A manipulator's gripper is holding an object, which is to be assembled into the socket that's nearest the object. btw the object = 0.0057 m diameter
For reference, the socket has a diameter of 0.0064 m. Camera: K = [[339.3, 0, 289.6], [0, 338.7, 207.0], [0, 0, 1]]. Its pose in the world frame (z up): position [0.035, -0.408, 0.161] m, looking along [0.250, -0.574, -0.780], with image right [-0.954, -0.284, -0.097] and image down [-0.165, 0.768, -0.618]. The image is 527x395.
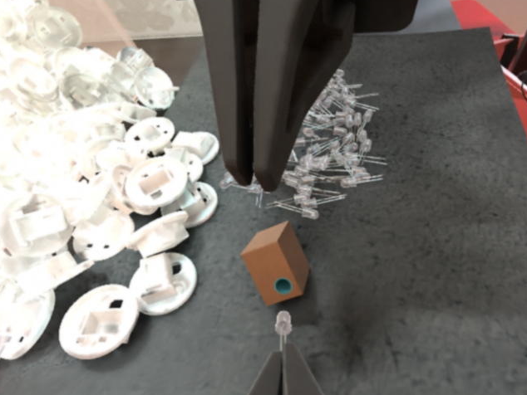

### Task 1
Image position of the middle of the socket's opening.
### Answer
[283, 286]

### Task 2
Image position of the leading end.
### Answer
[283, 314]

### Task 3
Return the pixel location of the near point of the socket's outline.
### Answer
[285, 279]

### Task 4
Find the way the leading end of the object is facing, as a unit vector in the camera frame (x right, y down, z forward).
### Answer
[0.01, -0.28, 0.96]

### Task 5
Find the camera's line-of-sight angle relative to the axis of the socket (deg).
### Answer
30.4°

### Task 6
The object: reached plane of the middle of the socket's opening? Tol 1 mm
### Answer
no

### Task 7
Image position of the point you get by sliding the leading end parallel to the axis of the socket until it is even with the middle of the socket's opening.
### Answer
[290, 294]

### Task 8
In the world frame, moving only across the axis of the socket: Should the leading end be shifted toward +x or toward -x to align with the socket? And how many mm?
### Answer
+x, 3.3 mm

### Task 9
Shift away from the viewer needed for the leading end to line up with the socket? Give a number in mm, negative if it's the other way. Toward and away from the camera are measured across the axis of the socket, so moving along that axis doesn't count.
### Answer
-2.4

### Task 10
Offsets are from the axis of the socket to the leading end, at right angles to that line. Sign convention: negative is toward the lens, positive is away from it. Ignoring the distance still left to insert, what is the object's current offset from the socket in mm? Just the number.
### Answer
2.4

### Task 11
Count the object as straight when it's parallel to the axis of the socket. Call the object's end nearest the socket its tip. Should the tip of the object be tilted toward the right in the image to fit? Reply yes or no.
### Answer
yes

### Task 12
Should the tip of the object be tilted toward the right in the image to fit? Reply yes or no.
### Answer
yes

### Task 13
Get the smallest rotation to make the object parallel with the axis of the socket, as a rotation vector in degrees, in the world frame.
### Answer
[0, 6, -8]

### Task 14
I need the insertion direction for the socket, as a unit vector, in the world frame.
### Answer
[0.12, -0.79, -0.60]
